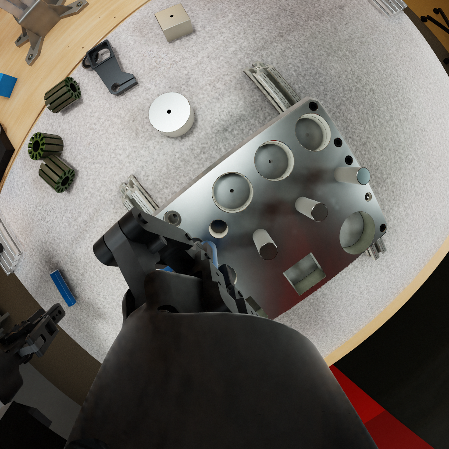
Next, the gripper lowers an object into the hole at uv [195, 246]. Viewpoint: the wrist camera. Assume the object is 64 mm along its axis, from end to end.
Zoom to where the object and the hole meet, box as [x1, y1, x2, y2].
[160, 210, 260, 310]
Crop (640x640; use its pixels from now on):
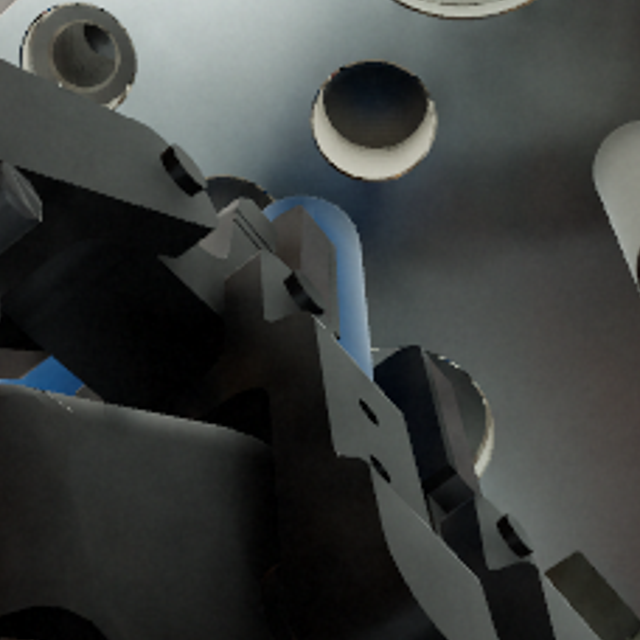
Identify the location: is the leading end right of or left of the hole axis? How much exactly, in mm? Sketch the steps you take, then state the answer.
Leading end at (302, 249), hole at (225, 233)
Gap along the axis ≈ 1.3 mm
Pushed straight in, it lands at (303, 246)
Its miss has a component of 78.0 px right
Scale that way ≈ 6.37 px/mm
Offset = 78.0 / 6.37 = 12.2 mm
So: Right, 12.2 mm
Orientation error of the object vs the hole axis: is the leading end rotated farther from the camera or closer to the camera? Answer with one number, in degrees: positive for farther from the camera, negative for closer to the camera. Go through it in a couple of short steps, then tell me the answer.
If it were straight, the object would be seen about 20° from end-on
It's seen about 19° from end-on
Its back end leans 20 - 19 = 1° closer to the camera, so its leading end points farther from the camera
So: 1
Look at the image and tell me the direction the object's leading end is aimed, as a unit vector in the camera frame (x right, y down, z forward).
[-0.06, -0.22, 0.97]
